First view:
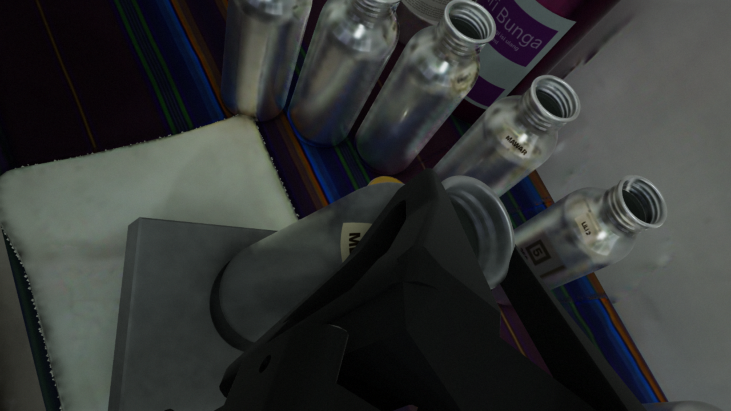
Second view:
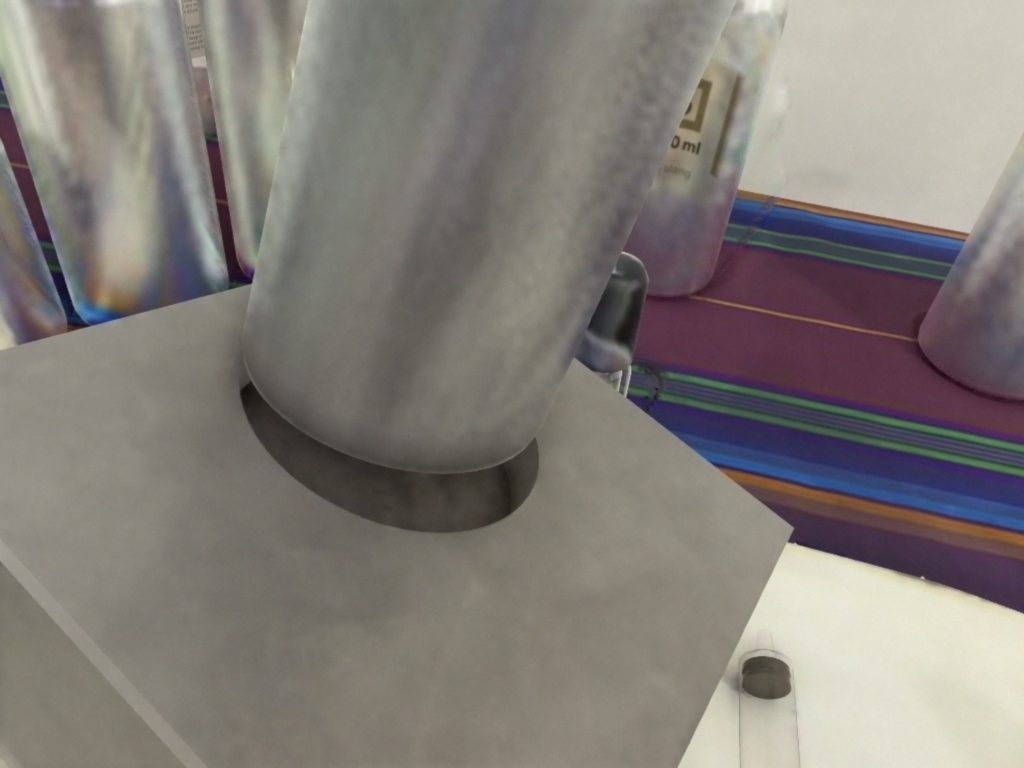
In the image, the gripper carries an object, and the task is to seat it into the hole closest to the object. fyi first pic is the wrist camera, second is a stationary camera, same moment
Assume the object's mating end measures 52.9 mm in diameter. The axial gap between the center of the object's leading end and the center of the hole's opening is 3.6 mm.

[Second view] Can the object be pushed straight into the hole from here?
Not yet. Tilt the object's tail end 6° right and 3° towards the camera, pivoting on its leading end. Move the object 2.6 mm right and 3.7 mm towards the camera. Then guide it straight in.
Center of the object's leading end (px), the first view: [267, 293]
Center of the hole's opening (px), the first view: [260, 300]
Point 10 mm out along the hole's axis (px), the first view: [267, 300]
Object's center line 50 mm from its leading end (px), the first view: [311, 279]
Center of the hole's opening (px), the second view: [399, 409]
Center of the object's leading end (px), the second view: [398, 375]
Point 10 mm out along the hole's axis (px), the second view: [419, 366]
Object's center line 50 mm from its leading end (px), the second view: [488, 93]
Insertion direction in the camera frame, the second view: [-0.42, 0.73, 0.54]
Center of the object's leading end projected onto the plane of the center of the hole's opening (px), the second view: [391, 391]
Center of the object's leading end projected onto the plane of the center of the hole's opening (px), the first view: [264, 293]

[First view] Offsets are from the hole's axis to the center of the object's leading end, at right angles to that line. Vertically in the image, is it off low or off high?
High

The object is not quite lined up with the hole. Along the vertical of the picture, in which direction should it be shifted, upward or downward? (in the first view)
Downward
